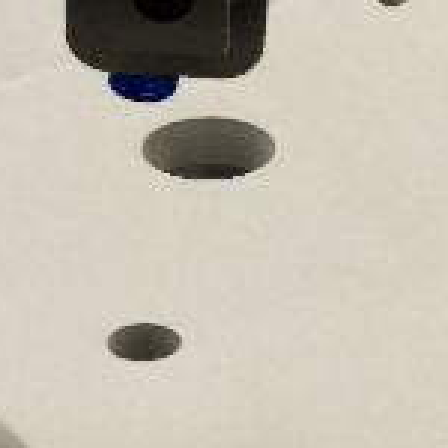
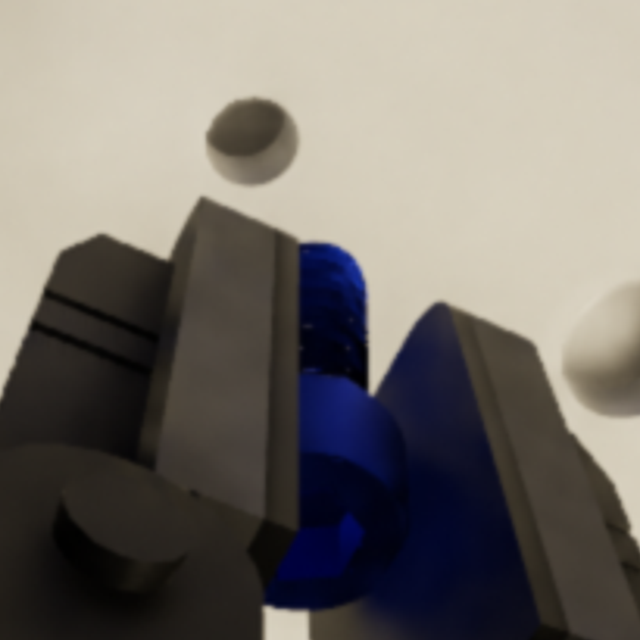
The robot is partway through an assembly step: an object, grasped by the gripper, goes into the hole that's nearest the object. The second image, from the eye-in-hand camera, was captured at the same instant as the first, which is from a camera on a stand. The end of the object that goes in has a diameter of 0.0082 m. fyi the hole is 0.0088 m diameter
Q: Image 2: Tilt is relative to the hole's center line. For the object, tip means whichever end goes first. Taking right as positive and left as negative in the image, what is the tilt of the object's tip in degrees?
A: 12°
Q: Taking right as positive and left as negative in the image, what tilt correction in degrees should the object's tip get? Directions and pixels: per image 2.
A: -12°
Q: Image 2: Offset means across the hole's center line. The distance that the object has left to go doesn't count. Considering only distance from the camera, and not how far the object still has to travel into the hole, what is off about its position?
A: It is too far from the camera
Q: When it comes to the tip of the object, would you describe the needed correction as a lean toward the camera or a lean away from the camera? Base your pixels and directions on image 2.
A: Away
